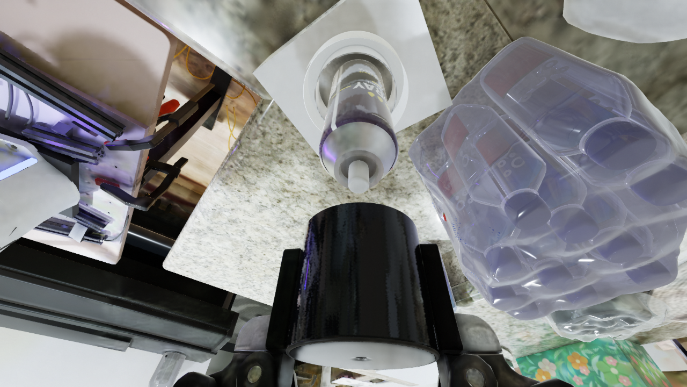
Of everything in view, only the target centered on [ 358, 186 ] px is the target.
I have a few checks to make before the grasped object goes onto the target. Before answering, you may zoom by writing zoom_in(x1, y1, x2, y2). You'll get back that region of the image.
zoom_in(230, 90, 470, 330)
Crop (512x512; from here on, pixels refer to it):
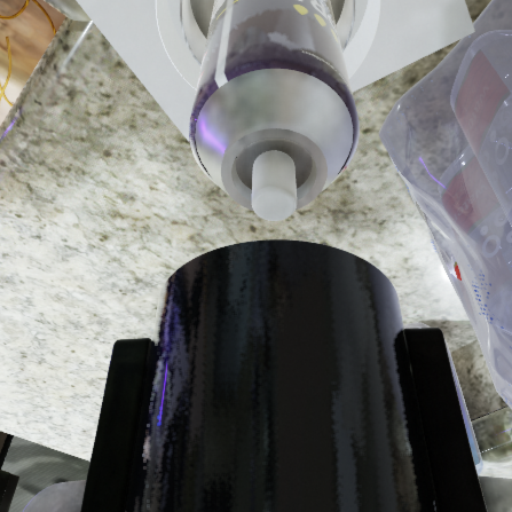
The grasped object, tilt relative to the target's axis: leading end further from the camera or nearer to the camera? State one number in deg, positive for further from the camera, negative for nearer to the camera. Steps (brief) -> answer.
Leading end at (277, 315)
30 mm back along its center line: (278, 458)
If it were straight, that would be at (279, 452)
The difference has a component of 7.1 px further from the camera
At about 2.49 px/mm, that's 7.1 / 2.49 = 2.9 mm
Its rear end leans asin(2.9 / 30) = 6° that way, so its leading end points nearer to the camera
=> -6
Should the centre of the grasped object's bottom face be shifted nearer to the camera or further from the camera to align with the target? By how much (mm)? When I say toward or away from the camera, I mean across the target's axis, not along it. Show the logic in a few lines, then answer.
Leading end at (277, 315), target at (274, 206)
Gap along the axis ≈ 33.2 mm
Pushed straight on, it lands at (275, 215)
Its miss has a component of 9.2 px further from the camera
Scale that way ≈ 2.86 px/mm
Offset = 9.2 / 2.86 = 3.2 mm
=> 3.2 mm nearer
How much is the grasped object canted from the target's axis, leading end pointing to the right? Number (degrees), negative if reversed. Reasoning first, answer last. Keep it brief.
Leading end at (277, 315)
30 mm back along its center line: (278, 458)
If it were straight, that would be at (279, 452)
The difference has a component of 0.8 px to the left
At about 5.6 px/mm, that's 0.8 / 5.6 = 0.1 mm
Its rear end leans asin(0.1 / 30) = 0° that way
=> 0
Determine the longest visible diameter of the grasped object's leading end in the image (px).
240
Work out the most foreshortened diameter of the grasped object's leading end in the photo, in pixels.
132
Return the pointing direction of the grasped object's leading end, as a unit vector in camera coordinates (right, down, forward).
[0.04, -0.74, 0.67]
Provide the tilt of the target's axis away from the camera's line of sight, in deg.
41
